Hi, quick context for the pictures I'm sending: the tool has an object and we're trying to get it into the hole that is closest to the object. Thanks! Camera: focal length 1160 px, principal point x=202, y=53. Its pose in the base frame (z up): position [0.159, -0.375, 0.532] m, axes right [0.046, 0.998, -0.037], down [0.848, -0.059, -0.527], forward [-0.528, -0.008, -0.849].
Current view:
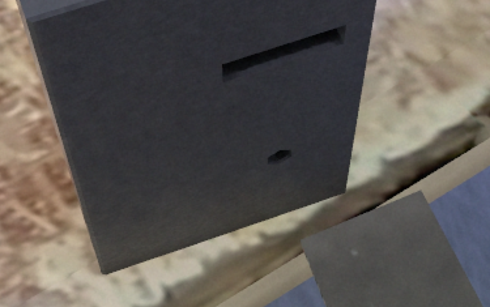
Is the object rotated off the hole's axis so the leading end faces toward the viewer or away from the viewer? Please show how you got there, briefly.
If it were straight, the object would be seen about 70° from end-on
It's seen about 73° from end-on
Its tail end leans 73 - 70 = 3° away from the viewer, so its leading end points toward the viewer
Answer: Toward
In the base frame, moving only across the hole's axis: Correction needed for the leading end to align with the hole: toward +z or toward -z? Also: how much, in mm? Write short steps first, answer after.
Move to the right ≈ 0.0 mm, along [-0.28, 0.93, 0.24]
Move away from the viewer ≈ -0.1 mm, along [-0.07, 0.23, -0.97]
z: 0.0 × 0.24 + -0.1 × -0.97 = 0.1 mm
Answer: 0.1 mm +z
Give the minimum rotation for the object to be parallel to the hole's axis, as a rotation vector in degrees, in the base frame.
[1, -2, -1]
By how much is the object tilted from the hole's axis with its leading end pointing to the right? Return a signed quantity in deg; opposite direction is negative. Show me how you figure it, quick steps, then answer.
Leading end at x=361, y=219
10 mm back along its center line: x=386, y=274
If it were straight, that would be at x=385, y=273
The difference has a component of 0.4 px to the right
At about 6.2 px/mm, that's 0.4 / 6.2 = 0.1 mm
Its tail end leans asin(0.1 / 10) = 1° that way, so its leading end points to the left
Answer: -1
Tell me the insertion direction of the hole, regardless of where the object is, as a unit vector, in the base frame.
[-0.96, -0.29, 0.00]
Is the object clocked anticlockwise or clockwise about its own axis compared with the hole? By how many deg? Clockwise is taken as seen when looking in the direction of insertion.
8° anticlockwise
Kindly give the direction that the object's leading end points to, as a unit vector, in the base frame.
[-0.95, -0.30, 0.05]
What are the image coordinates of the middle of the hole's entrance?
x=284, y=53
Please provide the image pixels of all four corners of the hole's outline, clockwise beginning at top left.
x=222, y=64, x=346, y=24, x=343, y=43, x=222, y=82
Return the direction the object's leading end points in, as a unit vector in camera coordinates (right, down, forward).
[-0.35, -0.81, 0.47]
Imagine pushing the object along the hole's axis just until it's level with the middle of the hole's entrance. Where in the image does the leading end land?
x=284, y=54
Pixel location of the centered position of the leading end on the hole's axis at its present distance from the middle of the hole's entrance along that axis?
x=360, y=219
